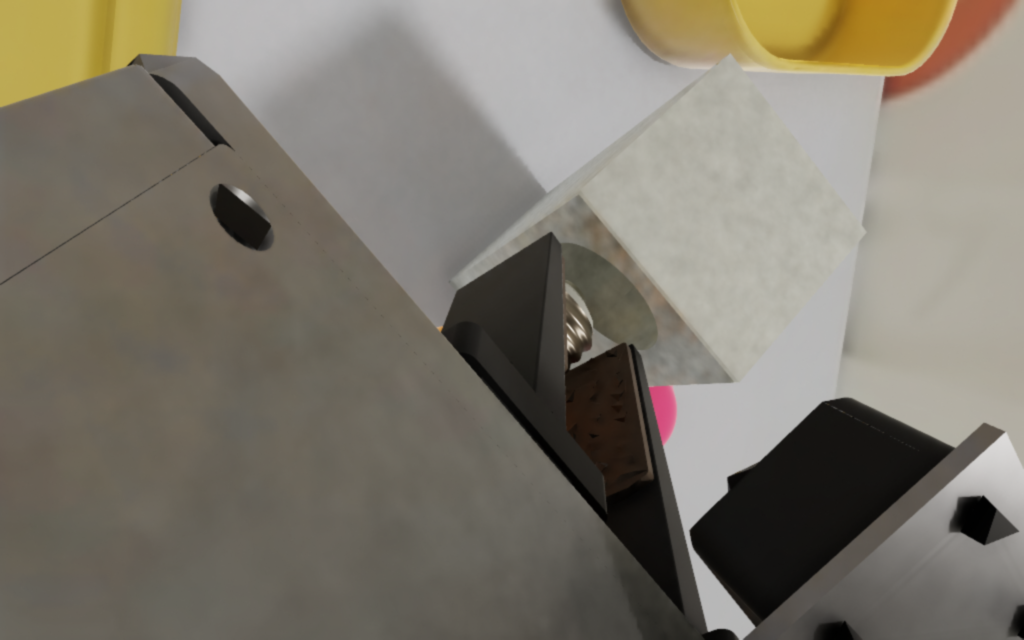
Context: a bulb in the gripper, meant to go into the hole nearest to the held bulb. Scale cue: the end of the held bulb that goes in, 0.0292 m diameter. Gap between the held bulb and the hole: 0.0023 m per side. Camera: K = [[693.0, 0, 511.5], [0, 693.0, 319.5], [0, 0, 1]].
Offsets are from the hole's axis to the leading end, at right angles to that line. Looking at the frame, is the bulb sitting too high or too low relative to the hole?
Too high
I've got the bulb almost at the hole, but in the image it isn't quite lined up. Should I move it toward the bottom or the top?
bottom
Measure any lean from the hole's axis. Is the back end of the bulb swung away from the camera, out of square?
Yes
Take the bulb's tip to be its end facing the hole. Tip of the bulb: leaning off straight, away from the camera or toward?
Toward
